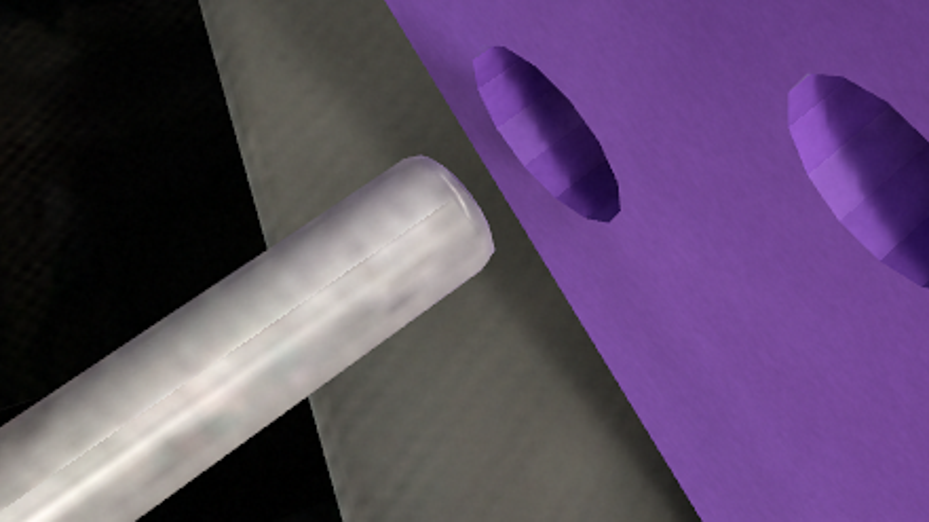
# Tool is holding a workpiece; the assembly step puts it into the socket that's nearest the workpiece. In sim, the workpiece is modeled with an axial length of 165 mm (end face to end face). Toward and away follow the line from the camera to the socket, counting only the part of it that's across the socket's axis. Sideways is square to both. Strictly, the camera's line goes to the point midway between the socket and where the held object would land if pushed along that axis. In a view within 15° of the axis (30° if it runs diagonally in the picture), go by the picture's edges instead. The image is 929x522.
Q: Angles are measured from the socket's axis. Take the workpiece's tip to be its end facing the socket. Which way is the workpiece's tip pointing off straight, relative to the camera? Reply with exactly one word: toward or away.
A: toward

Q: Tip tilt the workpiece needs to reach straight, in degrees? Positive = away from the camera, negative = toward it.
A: +3°

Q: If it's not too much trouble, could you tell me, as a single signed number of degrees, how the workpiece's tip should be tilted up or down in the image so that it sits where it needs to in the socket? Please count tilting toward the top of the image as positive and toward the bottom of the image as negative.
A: +2°

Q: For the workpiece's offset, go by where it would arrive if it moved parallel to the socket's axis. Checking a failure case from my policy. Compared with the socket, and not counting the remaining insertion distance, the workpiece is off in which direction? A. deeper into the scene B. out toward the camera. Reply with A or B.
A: A

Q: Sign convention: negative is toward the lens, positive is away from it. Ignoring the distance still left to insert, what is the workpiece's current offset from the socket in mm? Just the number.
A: 3.2

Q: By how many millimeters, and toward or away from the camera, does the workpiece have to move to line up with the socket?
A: 3.2 mm toward the camera.
